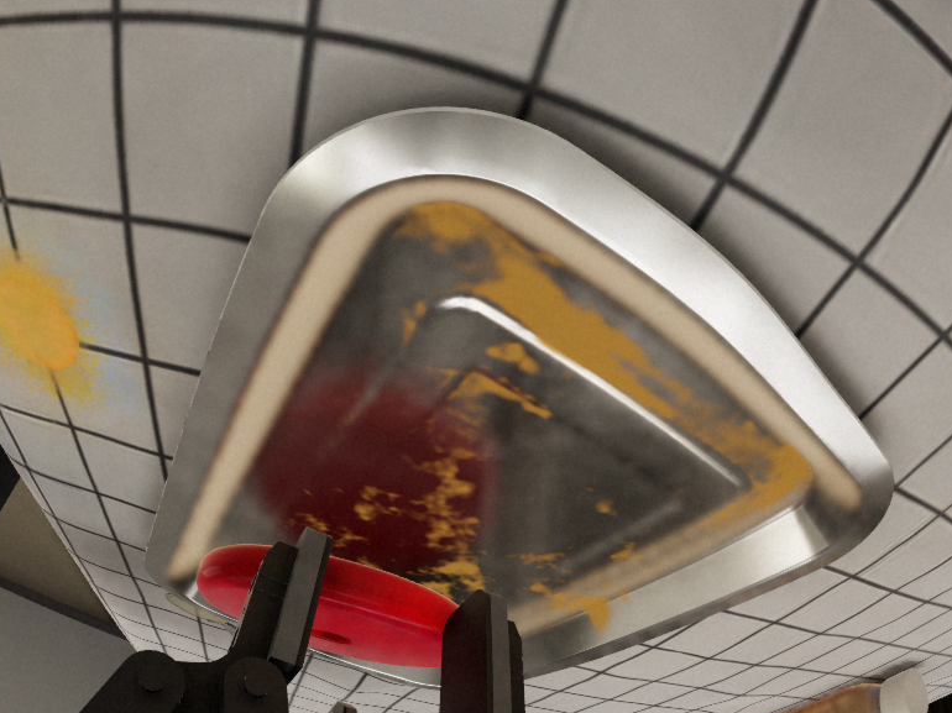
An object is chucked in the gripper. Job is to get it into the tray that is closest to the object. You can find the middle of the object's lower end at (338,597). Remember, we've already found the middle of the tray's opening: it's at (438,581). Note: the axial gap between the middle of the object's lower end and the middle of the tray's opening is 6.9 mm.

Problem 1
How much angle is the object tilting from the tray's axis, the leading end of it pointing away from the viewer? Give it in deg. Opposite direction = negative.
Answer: -9
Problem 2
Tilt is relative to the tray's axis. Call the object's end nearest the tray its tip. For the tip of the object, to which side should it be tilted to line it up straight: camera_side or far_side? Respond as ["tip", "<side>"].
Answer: ["tip", "far_side"]
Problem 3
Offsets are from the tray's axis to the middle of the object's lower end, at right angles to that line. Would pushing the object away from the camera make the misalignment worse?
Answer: Yes
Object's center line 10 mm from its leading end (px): (331,624)
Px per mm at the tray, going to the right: 3.0
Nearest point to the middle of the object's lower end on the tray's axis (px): (435,600)
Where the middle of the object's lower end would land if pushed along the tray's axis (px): (343,580)
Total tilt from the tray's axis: 9°
